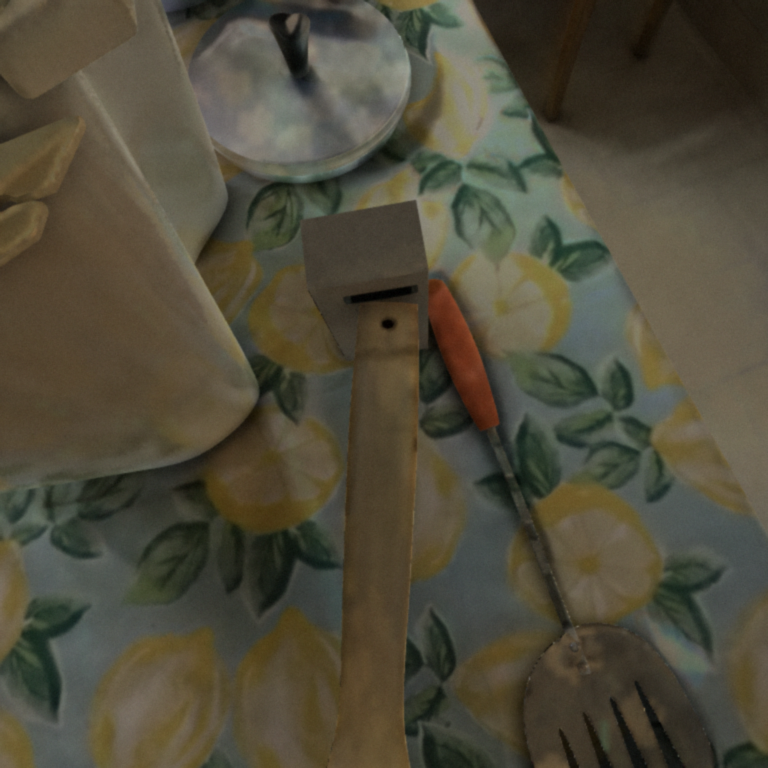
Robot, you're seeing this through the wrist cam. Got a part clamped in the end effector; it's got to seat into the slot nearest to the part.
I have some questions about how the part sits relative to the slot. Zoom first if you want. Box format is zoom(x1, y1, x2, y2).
zoom(240, 240, 530, 530)
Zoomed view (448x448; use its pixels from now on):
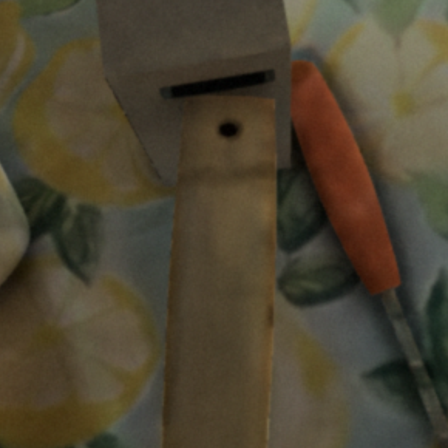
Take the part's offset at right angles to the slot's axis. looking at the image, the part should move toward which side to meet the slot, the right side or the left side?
the left side
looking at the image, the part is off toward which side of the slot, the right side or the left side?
the right side
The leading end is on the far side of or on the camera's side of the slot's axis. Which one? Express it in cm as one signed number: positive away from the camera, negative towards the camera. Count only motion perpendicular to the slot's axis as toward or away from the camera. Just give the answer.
0.55
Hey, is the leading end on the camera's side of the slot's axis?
no
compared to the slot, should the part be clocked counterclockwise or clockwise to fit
counterclockwise
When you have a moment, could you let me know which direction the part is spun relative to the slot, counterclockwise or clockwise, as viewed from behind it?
Clockwise
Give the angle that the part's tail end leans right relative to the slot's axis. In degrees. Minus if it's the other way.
-8
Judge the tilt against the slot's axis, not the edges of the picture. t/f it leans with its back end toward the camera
true
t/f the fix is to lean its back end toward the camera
false
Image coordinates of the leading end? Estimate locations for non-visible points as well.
(228, 100)
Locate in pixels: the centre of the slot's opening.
(217, 85)
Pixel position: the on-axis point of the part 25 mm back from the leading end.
(226, 171)
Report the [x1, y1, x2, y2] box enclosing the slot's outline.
[169, 72, 265, 97]
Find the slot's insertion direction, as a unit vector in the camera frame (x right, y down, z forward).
[-0.14, -0.96, 0.26]
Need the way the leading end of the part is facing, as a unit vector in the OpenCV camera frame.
[0.03, -0.86, 0.51]
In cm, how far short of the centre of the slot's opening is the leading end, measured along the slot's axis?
0.28 cm
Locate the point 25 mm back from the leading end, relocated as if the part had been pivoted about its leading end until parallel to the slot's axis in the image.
(240, 181)
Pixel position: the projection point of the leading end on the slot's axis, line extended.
(218, 94)
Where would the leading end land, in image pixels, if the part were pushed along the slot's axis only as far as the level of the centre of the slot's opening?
(227, 92)
